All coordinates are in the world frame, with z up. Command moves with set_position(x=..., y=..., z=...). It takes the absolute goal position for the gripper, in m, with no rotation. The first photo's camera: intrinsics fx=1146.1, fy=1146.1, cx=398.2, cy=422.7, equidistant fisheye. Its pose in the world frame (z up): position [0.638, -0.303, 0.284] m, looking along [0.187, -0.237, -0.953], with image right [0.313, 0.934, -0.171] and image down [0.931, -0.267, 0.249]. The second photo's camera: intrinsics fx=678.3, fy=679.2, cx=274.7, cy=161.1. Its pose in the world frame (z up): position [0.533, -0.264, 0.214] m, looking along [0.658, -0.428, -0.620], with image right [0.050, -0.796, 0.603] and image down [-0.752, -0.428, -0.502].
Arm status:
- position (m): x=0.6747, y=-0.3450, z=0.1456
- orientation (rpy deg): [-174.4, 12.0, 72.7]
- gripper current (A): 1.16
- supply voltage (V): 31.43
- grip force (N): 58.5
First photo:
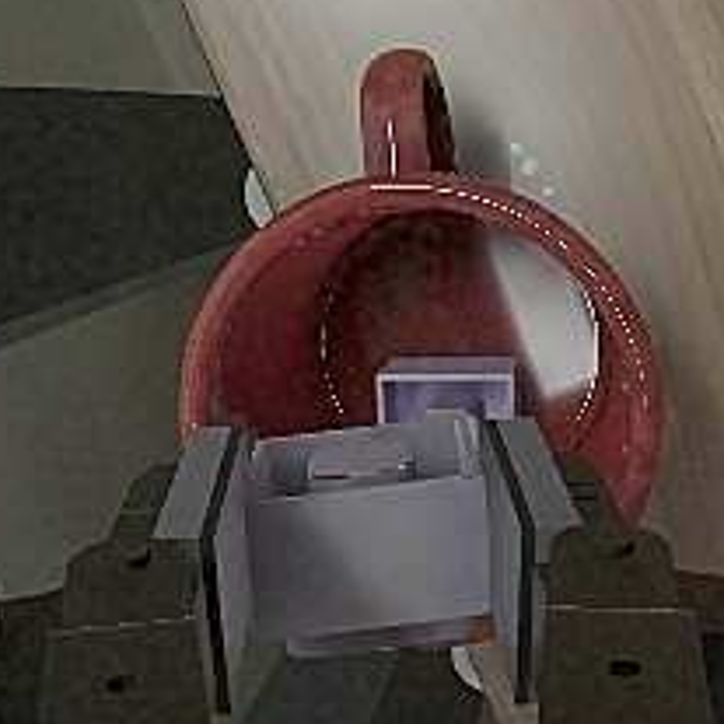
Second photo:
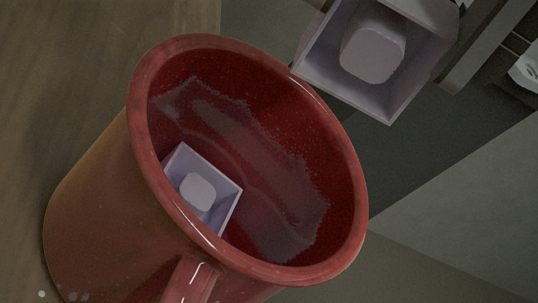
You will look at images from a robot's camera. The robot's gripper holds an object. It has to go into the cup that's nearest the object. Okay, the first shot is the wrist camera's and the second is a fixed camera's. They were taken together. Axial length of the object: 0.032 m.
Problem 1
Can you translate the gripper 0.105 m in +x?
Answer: set_position(x=0.7797, y=-0.3450, z=0.1456)
